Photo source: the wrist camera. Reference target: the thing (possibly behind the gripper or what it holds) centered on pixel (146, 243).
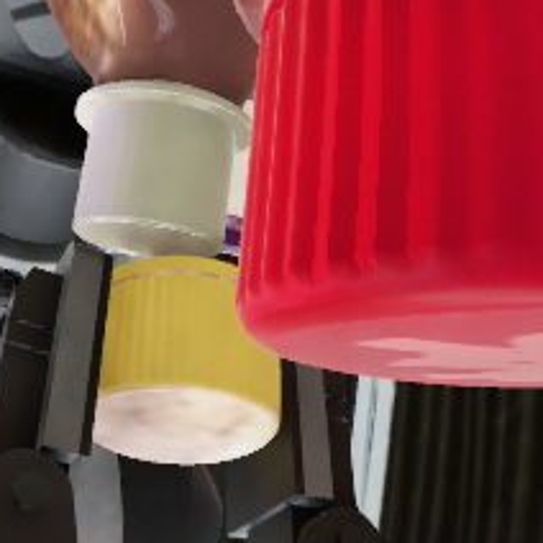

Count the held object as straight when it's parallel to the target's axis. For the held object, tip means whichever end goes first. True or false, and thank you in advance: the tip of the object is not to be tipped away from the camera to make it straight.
True
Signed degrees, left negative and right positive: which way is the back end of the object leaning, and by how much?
+3.4°
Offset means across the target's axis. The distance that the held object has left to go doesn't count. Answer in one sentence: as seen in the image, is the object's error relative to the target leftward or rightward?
Its error is rightward.
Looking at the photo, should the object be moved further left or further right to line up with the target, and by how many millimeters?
Further left, 8 mm
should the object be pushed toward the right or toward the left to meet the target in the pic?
toward the left
